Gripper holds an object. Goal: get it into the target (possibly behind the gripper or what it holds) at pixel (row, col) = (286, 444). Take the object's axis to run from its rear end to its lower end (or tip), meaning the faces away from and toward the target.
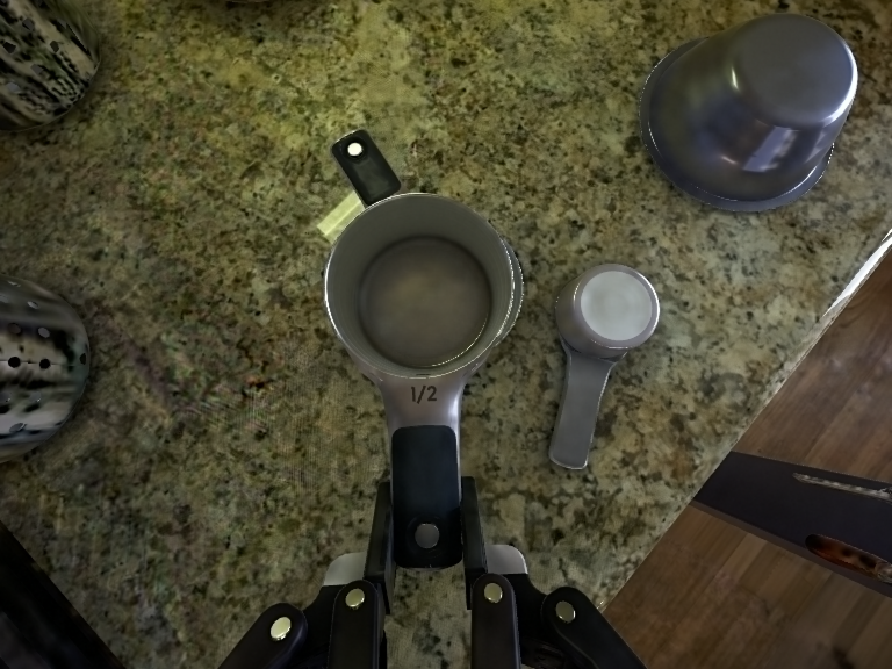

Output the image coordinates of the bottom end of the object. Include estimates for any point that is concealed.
(423, 301)
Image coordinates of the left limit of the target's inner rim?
(367, 286)
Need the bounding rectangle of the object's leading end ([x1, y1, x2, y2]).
[355, 234, 492, 370]
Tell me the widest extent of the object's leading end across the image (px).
138 px
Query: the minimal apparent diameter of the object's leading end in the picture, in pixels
135 px
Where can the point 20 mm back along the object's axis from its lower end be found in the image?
(420, 292)
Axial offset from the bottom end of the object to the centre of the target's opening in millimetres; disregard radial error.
25.4 mm
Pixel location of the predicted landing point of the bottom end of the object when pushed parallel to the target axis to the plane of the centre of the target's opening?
(426, 312)
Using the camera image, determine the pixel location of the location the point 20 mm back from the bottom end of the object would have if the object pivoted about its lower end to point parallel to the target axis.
(421, 289)
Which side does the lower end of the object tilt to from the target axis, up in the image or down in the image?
Up
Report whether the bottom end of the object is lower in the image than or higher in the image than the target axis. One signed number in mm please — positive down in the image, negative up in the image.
14.5
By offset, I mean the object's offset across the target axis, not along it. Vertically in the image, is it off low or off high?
Low
